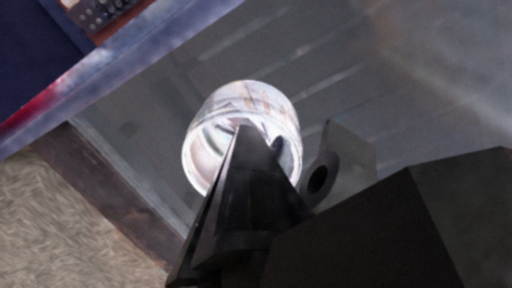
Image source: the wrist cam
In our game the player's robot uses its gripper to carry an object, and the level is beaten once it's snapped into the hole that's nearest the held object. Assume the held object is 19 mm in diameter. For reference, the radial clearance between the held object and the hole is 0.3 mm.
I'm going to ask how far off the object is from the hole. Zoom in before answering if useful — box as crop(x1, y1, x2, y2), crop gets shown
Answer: crop(160, 60, 360, 260)
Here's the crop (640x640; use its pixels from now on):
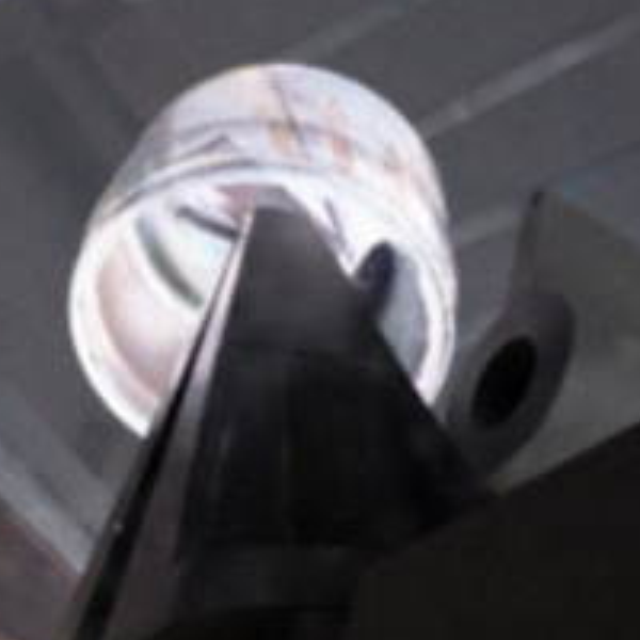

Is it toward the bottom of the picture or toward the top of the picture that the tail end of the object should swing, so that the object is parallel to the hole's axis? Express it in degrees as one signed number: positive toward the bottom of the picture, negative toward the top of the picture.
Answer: -6

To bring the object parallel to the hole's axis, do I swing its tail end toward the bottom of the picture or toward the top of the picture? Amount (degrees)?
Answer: Up, 6°

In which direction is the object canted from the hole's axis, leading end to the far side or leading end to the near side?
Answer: Far side

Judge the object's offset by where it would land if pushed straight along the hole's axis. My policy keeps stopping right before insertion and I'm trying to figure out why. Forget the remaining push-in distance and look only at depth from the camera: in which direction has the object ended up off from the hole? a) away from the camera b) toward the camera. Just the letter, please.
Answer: b

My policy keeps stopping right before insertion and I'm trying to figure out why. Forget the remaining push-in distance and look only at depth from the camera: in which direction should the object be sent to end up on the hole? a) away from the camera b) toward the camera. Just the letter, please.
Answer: a
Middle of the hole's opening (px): (502, 382)
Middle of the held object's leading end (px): (390, 299)
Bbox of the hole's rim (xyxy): [471, 336, 536, 430]
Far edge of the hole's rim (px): (482, 371)
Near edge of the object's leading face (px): (411, 309)
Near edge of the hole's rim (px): (524, 395)
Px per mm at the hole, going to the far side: 2.5
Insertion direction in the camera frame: [0.86, 0.47, 0.21]
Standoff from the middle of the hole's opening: 30.2 mm
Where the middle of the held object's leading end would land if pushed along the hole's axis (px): (531, 377)
